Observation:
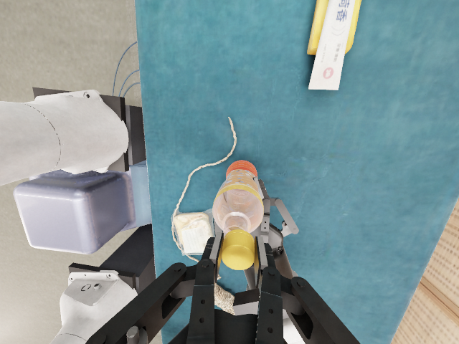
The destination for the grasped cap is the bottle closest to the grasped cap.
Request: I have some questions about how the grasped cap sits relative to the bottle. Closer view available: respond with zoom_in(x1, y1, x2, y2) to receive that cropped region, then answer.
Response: zoom_in(190, 190, 290, 290)
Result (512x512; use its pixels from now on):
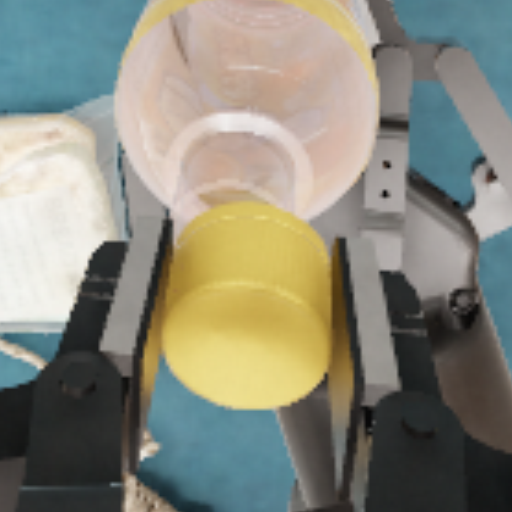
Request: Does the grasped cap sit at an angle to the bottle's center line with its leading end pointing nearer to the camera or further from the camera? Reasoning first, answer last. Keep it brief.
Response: If it were straight, the grasped cap would be seen about 38° from end-on
It's seen about 43° from end-on
Its tail end leans 43 - 38 = 5° further from the camera, so its leading end points nearer to the camera
=> nearer
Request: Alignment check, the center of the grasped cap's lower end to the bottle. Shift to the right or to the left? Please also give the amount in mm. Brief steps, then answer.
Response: Leading end at [250, 265], bottle at [231, 236]
Gap along the axis ≈ 2.9 mm
Pushed straight on, it lands at [251, 256]
Its miss has a component of 21.5 px to the right
Scale that way ≈ 5.11 px/mm
Offset = 21.5 / 5.11 = 4.2 mm
=> left, 4.2 mm
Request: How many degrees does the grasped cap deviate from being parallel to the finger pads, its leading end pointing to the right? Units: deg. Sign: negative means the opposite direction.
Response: 0
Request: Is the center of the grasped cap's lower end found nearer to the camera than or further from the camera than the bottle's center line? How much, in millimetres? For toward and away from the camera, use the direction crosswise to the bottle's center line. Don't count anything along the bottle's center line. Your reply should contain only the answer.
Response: further, 4.0 mm
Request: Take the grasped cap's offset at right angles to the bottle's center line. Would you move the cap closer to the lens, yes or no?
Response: Yes
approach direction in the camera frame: [0.09, -0.28, 0.96]
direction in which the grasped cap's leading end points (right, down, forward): [0.10, -0.36, 0.93]
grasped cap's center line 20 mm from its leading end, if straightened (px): [246, 342]
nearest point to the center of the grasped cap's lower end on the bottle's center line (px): [230, 246]
